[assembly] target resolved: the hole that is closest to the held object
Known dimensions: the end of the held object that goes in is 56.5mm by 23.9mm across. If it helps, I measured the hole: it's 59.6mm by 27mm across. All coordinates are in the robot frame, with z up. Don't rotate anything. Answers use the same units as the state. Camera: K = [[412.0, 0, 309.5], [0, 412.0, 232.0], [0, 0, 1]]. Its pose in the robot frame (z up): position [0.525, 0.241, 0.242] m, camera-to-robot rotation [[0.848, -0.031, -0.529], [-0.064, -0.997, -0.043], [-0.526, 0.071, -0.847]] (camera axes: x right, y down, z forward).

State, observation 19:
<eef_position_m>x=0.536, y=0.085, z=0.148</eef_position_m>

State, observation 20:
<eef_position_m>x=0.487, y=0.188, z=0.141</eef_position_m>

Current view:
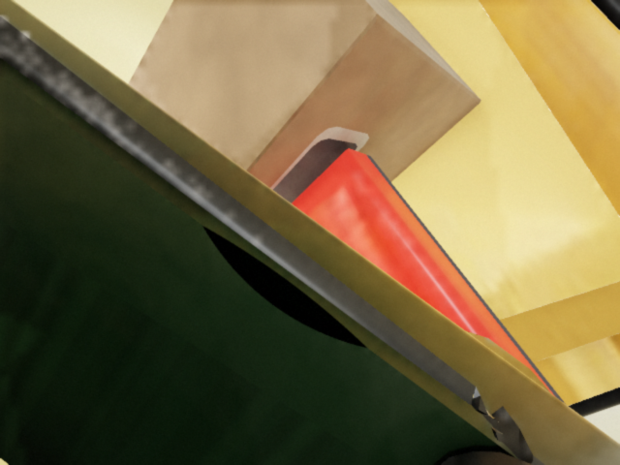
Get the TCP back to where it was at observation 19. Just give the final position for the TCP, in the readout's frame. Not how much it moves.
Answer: x=0.536, y=0.085, z=0.148
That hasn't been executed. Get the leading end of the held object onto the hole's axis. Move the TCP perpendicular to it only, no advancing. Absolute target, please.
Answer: x=0.484, y=0.186, z=0.142
